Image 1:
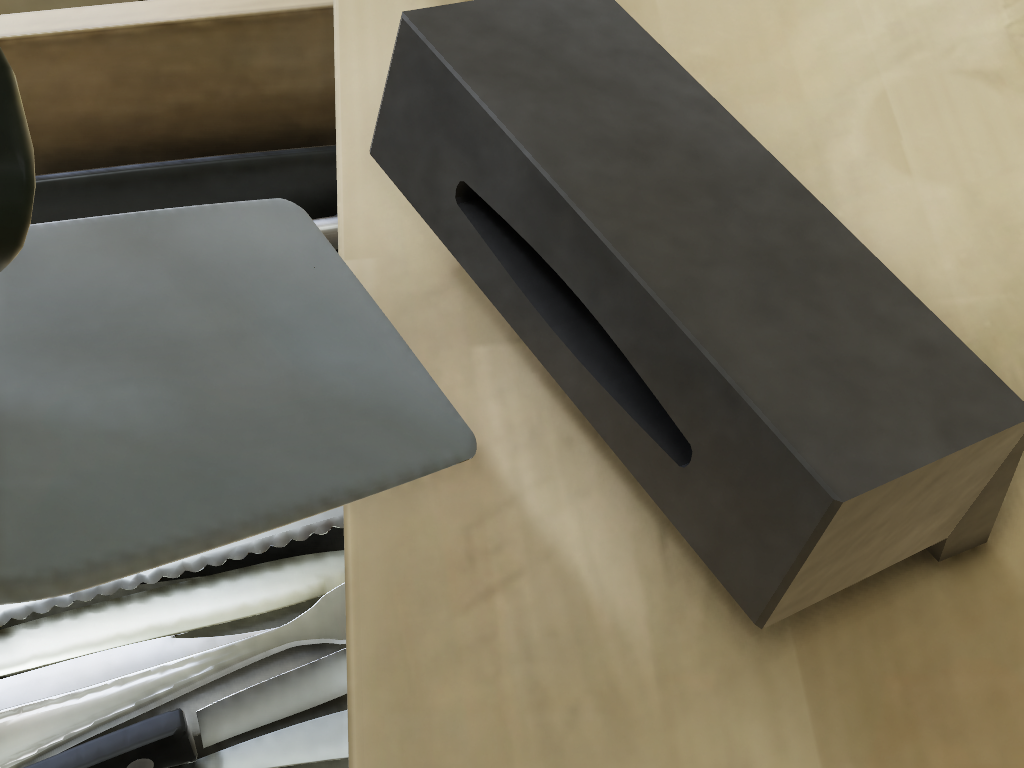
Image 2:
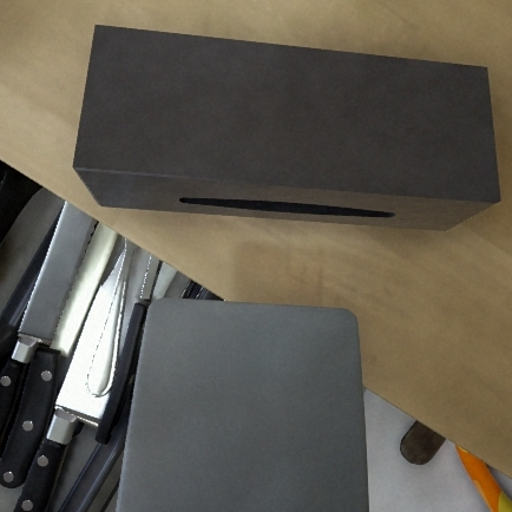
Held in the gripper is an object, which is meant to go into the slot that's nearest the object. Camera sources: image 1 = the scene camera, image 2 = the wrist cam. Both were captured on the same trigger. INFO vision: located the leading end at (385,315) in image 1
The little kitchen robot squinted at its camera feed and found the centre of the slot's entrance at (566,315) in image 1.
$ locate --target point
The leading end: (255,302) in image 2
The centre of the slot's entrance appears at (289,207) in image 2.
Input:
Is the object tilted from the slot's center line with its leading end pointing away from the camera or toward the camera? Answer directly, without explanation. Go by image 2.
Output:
Away
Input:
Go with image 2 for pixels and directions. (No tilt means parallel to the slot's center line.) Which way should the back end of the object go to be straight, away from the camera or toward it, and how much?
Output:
Away from the camera, 4 degrees.
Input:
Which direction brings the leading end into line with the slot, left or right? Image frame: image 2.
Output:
Right
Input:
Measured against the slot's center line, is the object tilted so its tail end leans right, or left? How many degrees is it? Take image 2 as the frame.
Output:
0°
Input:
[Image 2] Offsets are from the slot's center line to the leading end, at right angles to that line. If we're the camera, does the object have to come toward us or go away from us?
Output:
away from us
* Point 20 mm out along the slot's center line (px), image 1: (455,349)
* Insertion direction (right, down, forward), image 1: [0.80, -0.26, 0.54]
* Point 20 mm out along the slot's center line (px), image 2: (287,278)
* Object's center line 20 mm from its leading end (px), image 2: (251,383)
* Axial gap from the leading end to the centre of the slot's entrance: 26.8 mm
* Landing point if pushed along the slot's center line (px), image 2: (259,204)
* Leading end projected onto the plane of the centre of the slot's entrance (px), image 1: (535,272)
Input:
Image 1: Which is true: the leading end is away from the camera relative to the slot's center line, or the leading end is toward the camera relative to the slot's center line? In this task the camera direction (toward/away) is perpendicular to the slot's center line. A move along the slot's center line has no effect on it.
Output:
Away
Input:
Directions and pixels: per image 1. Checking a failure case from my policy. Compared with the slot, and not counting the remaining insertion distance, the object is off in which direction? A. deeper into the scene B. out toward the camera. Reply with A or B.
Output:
A
